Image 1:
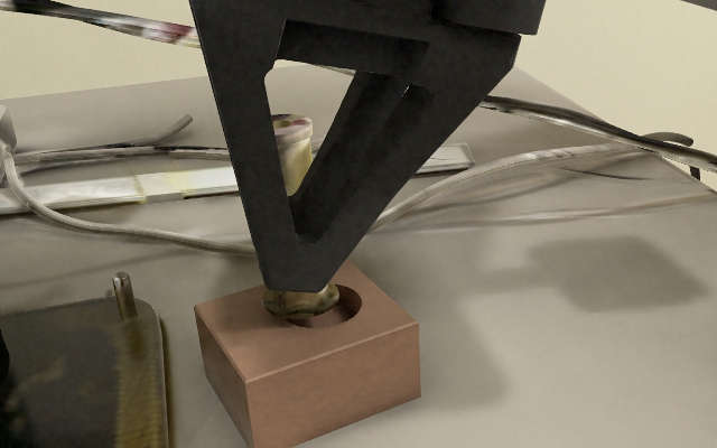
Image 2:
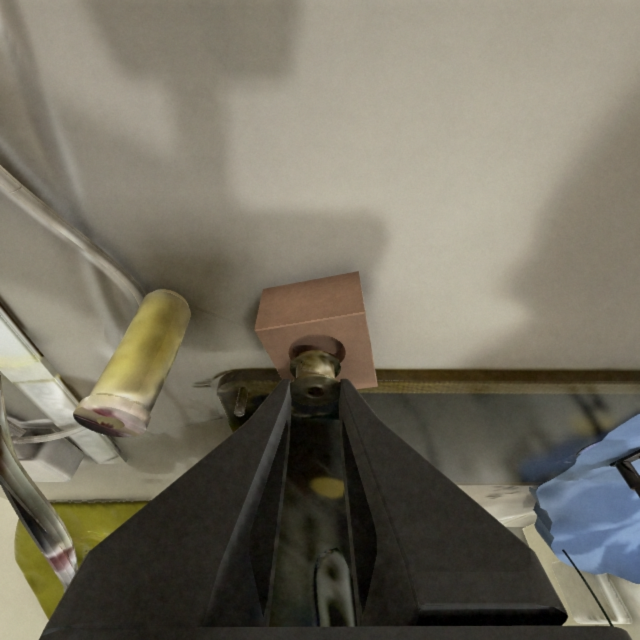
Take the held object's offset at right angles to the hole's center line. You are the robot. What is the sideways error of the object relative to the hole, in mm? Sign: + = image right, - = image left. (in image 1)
-5.0 mm
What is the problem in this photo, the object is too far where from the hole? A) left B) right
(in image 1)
A
